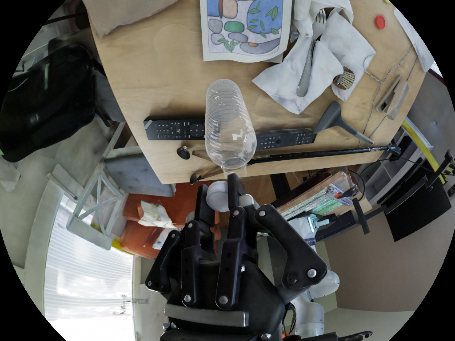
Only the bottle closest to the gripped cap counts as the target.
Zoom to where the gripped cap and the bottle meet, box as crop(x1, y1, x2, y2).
crop(170, 120, 270, 220)
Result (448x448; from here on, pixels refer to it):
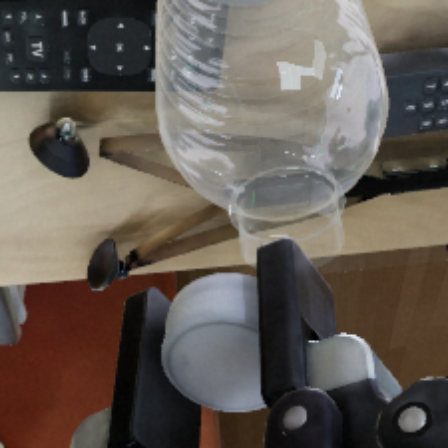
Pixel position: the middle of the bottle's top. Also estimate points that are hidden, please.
(287, 211)
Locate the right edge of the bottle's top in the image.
(346, 204)
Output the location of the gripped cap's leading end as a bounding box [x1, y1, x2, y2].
[168, 272, 303, 376]
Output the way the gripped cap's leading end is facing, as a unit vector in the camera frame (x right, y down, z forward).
[0.10, -0.54, 0.84]
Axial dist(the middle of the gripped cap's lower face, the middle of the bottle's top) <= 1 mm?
no
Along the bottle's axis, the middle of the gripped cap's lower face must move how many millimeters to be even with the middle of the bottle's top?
30.4 mm
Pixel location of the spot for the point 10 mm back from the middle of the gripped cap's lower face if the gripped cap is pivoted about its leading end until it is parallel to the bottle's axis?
(239, 370)
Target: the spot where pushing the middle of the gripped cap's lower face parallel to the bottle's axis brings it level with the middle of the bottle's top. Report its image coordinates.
(226, 213)
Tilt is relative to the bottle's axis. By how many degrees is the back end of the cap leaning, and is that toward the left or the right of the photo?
9°, toward the left.
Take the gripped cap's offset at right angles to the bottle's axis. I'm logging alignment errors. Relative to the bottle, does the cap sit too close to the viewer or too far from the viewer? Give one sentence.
It sits too close to the viewer.
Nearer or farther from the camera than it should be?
nearer
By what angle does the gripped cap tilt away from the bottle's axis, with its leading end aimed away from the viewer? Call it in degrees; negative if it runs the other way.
21
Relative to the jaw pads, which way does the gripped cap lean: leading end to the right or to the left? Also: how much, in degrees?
0°
